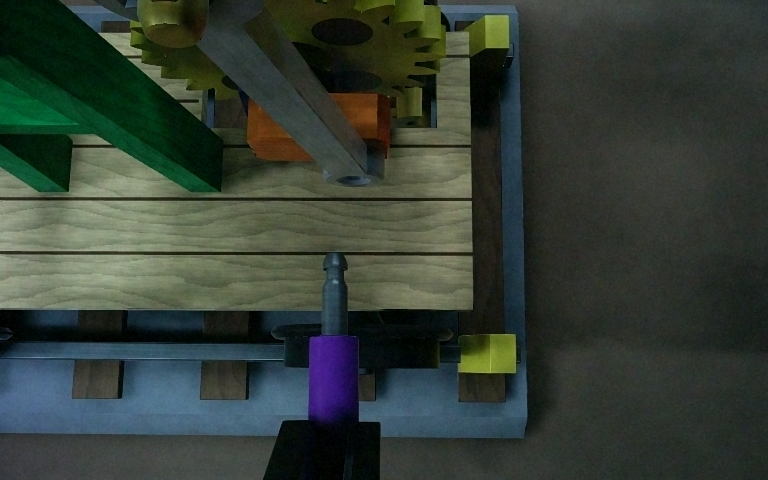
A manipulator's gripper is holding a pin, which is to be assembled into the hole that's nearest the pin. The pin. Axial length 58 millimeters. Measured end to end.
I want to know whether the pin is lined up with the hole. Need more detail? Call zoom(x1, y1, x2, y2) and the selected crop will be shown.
zoom(220, 150, 480, 410)
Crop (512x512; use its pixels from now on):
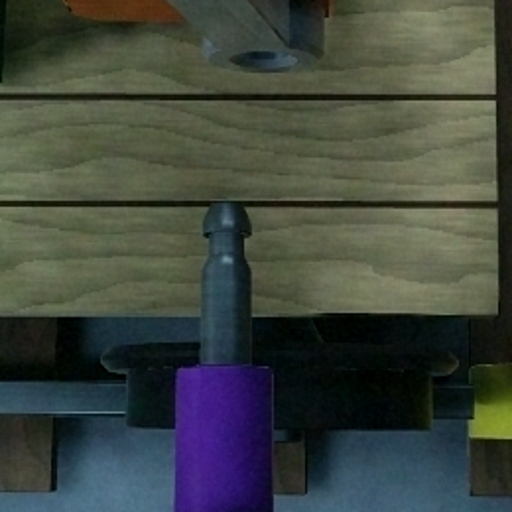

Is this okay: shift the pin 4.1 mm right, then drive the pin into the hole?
Not yet. Tilt the pin's back end 5.1° away from the camera, pivoting on its leading end. Then make that move, and slide it straight in.
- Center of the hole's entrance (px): (262, 59)
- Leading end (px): (226, 205)
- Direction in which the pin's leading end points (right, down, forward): [-0.01, -0.97, 0.24]
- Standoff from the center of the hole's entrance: 18.1 mm
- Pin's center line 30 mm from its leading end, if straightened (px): (223, 459)
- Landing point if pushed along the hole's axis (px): (229, 58)
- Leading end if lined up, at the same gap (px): (261, 206)
